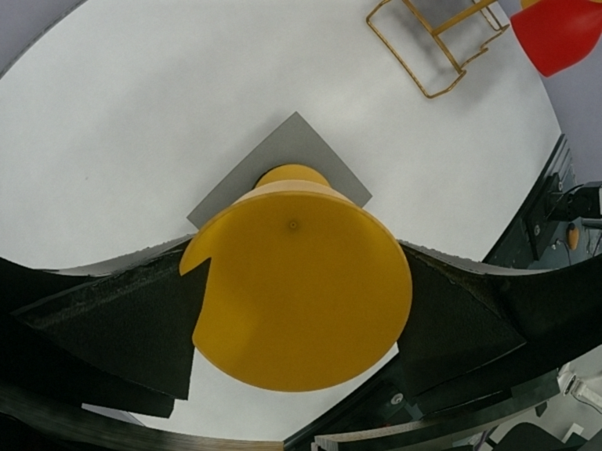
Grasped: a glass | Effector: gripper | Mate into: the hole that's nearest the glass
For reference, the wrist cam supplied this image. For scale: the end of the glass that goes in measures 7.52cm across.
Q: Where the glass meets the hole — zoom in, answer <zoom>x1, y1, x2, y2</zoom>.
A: <zoom>190, 0, 550, 360</zoom>
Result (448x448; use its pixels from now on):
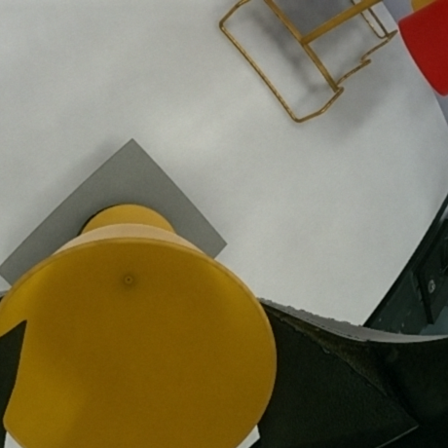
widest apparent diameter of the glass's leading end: 104 px
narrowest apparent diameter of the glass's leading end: 101 px
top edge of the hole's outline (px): [125, 204]
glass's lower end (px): [128, 256]
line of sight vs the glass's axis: 12°
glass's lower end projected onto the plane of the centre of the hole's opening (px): [123, 256]
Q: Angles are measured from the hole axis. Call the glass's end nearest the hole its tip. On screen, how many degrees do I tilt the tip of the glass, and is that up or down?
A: 11°, down
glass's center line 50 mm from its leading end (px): [128, 275]
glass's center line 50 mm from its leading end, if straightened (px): [149, 258]
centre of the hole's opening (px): [125, 256]
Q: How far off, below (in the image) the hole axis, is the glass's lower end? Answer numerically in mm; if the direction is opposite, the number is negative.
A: 0.0
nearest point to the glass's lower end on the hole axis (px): [129, 256]
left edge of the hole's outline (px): [72, 257]
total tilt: 18°
